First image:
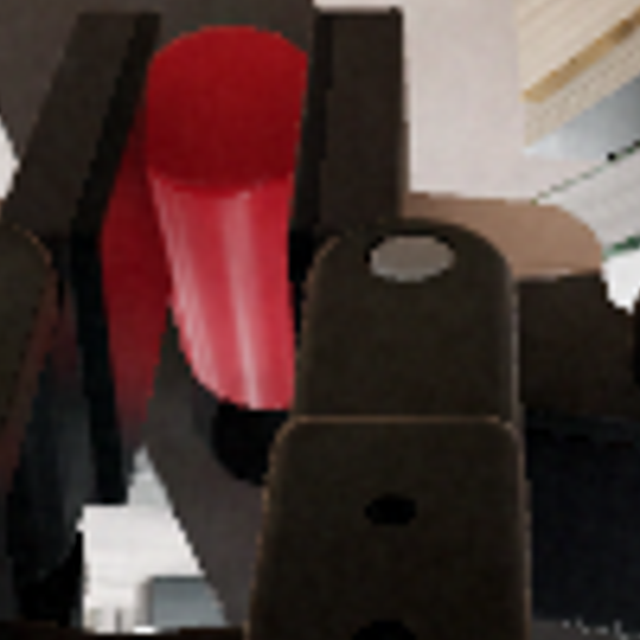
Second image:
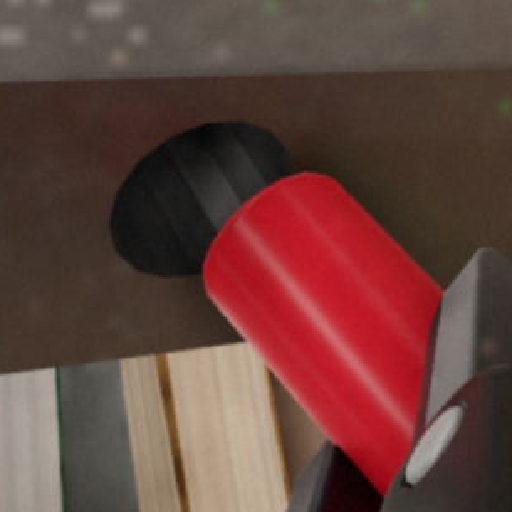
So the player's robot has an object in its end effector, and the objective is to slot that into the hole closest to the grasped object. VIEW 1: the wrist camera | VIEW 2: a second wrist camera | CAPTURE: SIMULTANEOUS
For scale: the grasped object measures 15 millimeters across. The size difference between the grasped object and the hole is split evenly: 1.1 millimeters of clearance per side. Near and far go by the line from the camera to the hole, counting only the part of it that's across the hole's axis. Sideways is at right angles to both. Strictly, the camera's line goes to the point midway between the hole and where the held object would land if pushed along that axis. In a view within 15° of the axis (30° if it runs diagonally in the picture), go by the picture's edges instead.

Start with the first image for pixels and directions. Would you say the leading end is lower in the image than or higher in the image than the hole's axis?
Higher
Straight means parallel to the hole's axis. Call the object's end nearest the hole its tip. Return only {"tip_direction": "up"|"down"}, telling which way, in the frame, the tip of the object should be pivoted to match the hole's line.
{"tip_direction": "up"}
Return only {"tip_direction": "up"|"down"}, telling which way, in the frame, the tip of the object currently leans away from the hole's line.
{"tip_direction": "down"}
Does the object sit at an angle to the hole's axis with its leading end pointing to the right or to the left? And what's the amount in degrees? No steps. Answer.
1.7° right
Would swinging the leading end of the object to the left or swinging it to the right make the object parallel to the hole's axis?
Left
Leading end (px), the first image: (271, 339)
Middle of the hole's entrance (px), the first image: (287, 398)
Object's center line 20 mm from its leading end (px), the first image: (251, 232)
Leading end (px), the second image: (265, 230)
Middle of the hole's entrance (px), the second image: (202, 201)
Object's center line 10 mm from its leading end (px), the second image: (335, 308)
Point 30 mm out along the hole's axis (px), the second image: (353, 454)
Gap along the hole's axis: 3.6 mm
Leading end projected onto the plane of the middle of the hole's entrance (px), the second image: (249, 205)
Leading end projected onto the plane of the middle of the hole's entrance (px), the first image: (273, 346)
